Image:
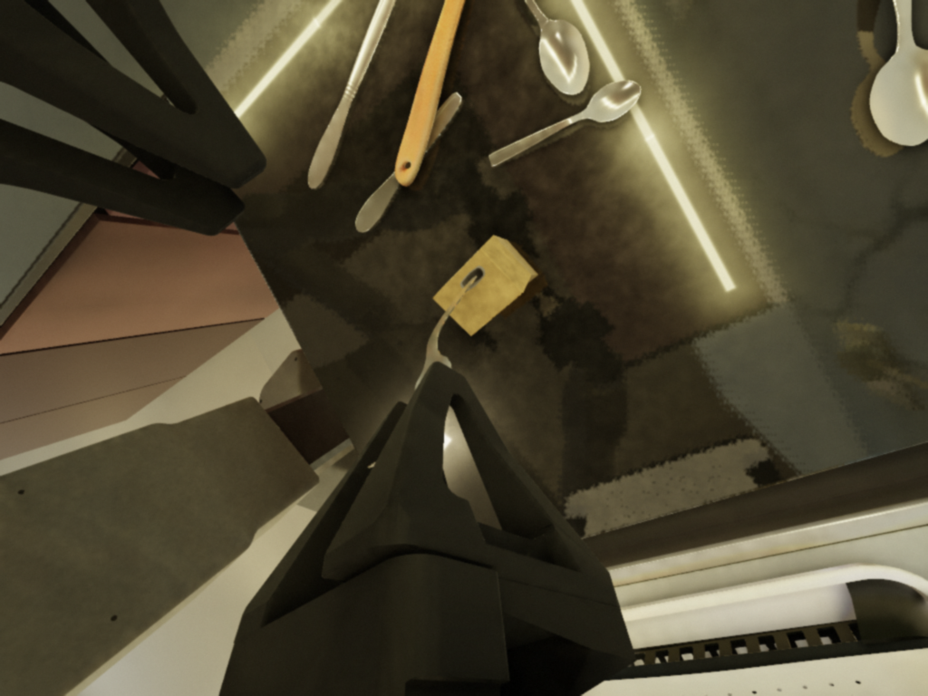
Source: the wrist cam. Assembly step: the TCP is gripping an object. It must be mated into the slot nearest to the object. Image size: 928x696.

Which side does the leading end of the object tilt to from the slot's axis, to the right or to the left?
Left
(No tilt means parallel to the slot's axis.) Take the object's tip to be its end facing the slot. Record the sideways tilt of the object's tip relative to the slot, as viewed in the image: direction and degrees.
Left, 7.1°
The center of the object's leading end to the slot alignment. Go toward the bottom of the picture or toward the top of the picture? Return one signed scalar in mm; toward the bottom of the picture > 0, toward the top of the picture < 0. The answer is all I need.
0
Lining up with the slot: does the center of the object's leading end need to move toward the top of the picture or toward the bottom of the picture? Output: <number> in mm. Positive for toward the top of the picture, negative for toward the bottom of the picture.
0
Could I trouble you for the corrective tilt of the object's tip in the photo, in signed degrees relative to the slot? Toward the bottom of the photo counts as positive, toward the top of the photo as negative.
-4.4°
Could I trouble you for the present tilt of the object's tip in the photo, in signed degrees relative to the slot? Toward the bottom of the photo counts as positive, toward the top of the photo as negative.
+4.4°
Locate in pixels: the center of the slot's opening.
[472, 278]
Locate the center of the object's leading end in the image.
[472, 279]
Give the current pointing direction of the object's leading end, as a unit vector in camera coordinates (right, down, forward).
[0.18, -0.45, 0.87]
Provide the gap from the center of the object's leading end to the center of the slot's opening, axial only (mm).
1 mm
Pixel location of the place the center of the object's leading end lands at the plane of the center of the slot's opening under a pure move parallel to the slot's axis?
[472, 279]
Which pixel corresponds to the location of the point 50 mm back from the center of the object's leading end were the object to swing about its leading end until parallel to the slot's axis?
[446, 310]
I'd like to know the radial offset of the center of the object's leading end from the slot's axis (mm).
0 mm
